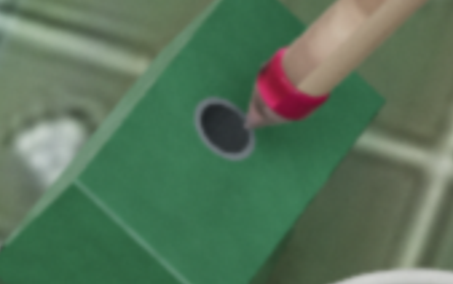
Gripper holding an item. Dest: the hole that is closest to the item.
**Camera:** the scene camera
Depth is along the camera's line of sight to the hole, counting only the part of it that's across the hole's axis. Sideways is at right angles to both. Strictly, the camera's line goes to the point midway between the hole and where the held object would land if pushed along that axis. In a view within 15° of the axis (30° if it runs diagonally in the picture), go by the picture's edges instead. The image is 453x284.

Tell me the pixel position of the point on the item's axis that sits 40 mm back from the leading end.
(371, 10)
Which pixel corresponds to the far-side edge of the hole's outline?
(239, 115)
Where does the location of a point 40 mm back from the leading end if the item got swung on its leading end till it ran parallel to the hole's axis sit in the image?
(373, 11)
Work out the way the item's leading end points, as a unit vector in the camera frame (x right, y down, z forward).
[-0.49, 0.49, 0.73]
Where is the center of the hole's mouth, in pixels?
(224, 128)
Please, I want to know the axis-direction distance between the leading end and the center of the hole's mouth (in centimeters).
0.70 cm
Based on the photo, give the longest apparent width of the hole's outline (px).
58 px
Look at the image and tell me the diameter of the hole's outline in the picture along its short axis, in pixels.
40 px
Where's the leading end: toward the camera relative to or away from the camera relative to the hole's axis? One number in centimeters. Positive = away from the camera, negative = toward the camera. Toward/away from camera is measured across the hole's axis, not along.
-0.31
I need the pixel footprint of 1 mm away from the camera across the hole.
3.8
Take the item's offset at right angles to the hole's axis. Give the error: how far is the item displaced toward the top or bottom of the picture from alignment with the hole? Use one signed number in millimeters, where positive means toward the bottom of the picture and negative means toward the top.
+2.5 mm
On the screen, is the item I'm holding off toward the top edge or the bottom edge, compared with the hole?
bottom
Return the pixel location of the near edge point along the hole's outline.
(210, 142)
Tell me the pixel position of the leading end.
(246, 127)
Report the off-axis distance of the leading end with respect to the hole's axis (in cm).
0.40 cm
